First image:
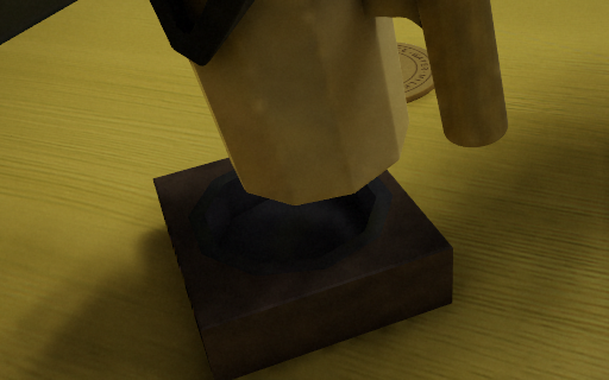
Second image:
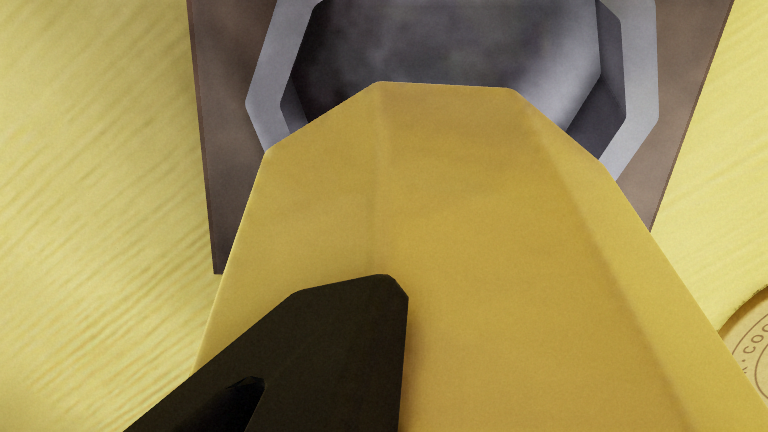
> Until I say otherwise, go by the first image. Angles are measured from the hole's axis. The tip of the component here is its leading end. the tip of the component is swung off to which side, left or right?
right
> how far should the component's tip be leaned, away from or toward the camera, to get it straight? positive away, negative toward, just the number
-4°
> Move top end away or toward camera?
away
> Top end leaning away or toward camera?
toward
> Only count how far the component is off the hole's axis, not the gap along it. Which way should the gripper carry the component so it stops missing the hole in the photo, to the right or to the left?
It should carry it to the left.
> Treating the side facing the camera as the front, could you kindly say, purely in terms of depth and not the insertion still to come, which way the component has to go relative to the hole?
Toward the back
